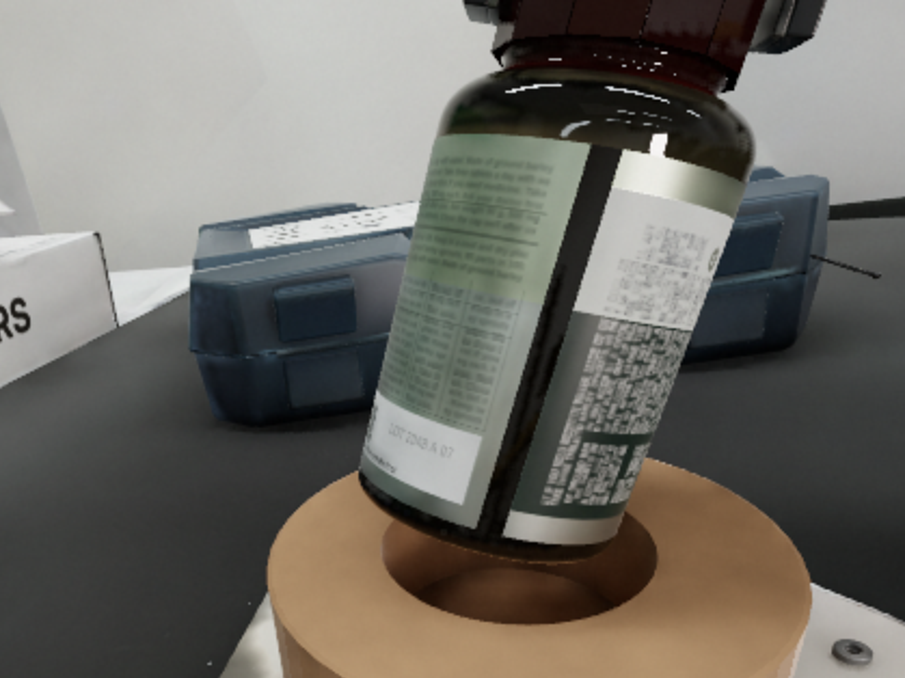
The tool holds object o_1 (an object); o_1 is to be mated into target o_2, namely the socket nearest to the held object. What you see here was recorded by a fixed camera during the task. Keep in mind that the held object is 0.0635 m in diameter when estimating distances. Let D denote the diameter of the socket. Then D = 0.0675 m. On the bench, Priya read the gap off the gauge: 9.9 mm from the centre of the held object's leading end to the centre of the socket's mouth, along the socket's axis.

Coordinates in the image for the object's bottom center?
[477, 513]
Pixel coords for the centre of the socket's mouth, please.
[512, 543]
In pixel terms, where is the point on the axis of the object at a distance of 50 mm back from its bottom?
[537, 313]
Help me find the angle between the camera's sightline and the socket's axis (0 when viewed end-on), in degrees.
58°
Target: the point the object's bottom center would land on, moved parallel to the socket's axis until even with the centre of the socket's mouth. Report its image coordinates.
[477, 546]
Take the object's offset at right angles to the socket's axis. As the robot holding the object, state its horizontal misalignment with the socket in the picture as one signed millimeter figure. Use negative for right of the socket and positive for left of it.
+8.6 mm
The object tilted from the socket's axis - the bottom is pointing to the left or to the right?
left
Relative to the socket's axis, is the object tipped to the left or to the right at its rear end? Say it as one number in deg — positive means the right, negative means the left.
+15
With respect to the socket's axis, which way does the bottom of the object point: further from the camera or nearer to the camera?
nearer
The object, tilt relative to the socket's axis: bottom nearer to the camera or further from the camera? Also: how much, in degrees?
nearer, 12°
